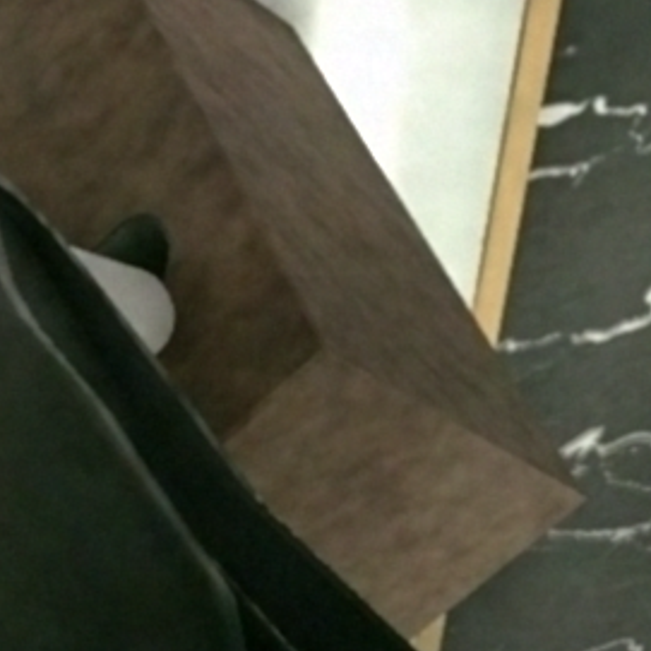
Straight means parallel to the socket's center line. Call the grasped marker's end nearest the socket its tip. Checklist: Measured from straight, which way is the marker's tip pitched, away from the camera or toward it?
The tip is pitched 12° away from the camera.

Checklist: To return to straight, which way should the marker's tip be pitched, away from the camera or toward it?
The tip should be pitched 12° toward the camera.

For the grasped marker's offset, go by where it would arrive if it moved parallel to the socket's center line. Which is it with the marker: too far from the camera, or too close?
Too close to the camera, 8.1 mm.

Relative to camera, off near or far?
Near

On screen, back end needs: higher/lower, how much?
Higher, 6°

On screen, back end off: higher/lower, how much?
Lower, 6°

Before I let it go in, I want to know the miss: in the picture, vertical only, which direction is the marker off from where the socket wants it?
Down

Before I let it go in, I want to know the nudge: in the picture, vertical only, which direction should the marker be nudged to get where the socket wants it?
Up

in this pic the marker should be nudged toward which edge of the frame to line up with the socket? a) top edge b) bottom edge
a
